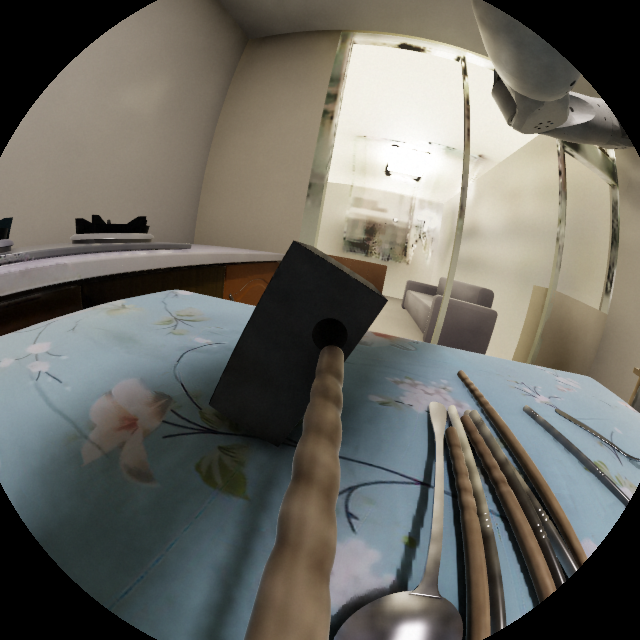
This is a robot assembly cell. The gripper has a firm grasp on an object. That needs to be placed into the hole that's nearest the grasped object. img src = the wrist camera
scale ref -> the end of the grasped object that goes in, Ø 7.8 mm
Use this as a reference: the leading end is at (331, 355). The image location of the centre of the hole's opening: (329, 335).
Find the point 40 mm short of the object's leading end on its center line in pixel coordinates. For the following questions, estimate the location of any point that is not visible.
(319, 441)
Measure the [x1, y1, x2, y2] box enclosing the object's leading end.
[319, 344, 343, 366]
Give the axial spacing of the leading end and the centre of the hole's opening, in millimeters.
12 mm
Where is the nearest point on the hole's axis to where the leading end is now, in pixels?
(327, 347)
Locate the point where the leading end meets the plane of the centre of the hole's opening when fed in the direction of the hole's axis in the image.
(333, 343)
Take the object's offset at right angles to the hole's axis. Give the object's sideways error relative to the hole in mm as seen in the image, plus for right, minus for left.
+2 mm
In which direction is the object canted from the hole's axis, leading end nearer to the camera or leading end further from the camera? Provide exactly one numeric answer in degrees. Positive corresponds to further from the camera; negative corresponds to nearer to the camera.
0
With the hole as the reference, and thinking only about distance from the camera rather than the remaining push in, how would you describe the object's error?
Further from the camera than the target
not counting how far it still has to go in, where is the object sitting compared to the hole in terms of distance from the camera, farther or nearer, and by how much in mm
farther, 3 mm
